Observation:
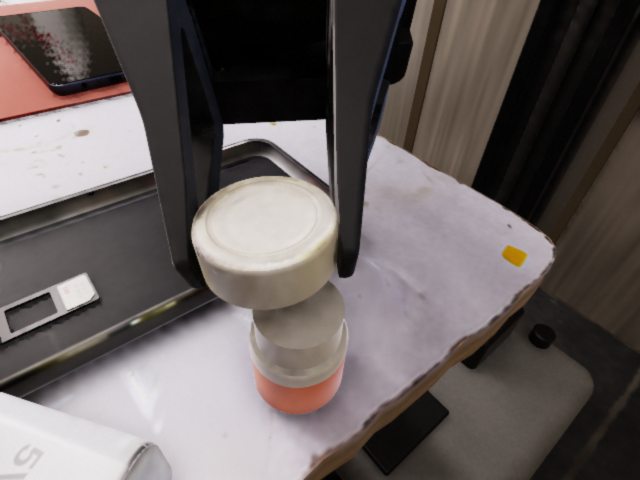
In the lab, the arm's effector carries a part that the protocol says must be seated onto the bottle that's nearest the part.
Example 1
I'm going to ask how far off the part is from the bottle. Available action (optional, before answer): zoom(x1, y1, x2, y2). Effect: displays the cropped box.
zoom(150, 130, 420, 400)
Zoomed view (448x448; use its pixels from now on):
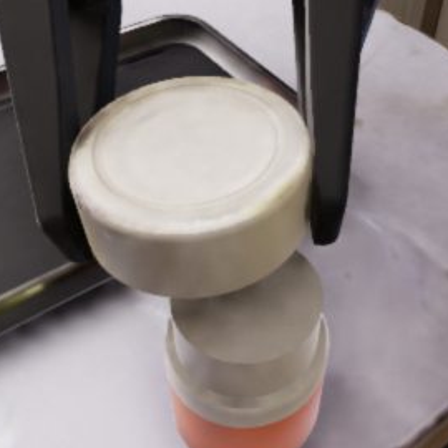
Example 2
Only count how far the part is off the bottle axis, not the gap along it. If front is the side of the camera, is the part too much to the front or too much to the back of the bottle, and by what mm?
Too much to the back, 2.6 mm.
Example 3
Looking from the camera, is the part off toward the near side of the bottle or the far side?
Far side
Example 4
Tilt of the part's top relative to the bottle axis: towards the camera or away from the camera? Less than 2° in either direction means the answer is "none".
none
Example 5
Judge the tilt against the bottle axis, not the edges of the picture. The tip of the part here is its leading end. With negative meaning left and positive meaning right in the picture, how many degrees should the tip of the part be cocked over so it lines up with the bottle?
-3°
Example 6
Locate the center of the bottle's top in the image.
[246, 294]
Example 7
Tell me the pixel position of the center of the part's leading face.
[200, 208]
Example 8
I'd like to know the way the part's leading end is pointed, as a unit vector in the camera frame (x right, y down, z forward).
[0.01, 0.74, 0.68]
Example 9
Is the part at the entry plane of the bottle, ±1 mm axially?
No
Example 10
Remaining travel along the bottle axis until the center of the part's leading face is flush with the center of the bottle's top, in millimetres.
16.5 mm
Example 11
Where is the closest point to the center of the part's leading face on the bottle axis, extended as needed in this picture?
[247, 221]
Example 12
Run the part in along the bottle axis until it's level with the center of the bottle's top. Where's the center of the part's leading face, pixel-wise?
[204, 282]
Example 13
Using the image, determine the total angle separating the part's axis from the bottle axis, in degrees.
3
